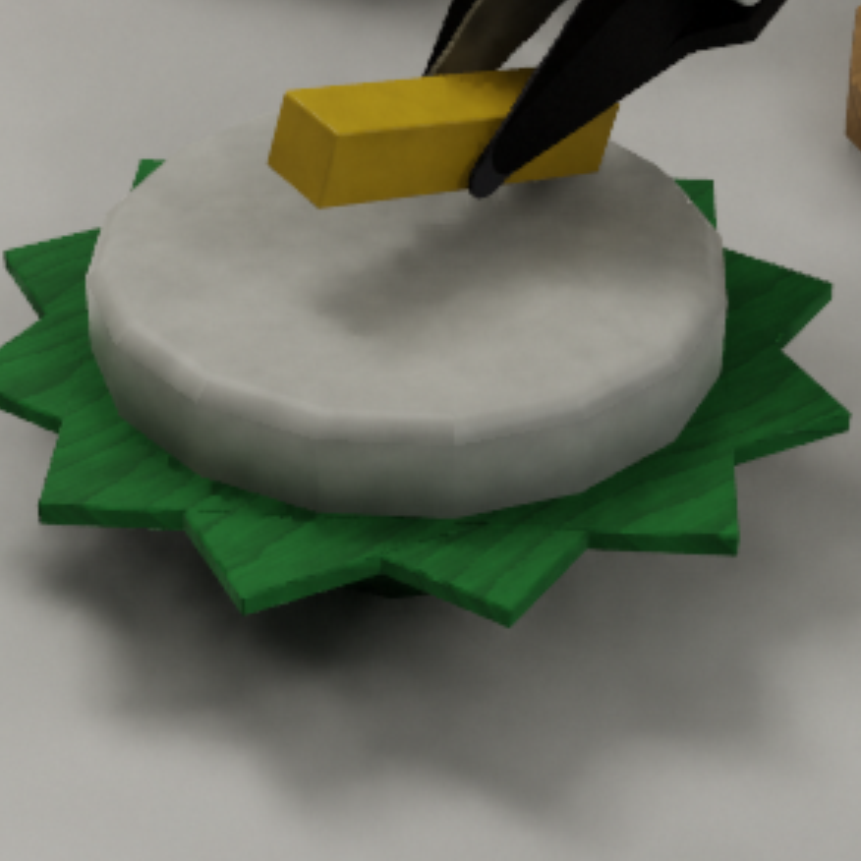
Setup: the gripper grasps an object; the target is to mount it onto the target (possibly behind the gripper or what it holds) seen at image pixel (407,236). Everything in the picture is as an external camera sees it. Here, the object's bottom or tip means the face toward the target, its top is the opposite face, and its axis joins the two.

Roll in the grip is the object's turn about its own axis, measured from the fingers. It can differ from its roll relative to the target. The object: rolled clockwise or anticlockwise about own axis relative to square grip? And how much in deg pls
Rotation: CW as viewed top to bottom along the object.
Clockwise, 8 degrees
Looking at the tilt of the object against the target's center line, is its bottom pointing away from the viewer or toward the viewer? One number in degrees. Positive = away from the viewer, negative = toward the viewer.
-4
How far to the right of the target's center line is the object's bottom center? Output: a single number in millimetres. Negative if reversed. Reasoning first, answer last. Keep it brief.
Bottom at (437, 170), target at (407, 236)
Gap along the axis ≈ 8.4 mm
Pushed straight on, it lands at (436, 230)
Its miss has a component of 28.5 px to the right
Scale that way ≈ 8.32 px/mm
Offset = 28.5 / 8.32 = 3.4 mm
Answer: 3.4
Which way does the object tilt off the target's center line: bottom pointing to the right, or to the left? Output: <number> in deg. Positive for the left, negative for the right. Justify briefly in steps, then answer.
Bottom at (437, 170)
10 mm back along its center line: (458, 95)
If it were straight, that would be at (438, 95)
The difference has a component of 20.4 px to the right
At about 8.58 px/mm, that's 20.4 / 8.58 = 2.4 mm
Its top leans asin(2.4 / 10) = 14° that way, so its bottom points to the left
Answer: 14
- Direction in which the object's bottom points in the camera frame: [-0.23, 0.84, 0.49]
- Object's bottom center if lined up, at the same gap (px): (408, 176)
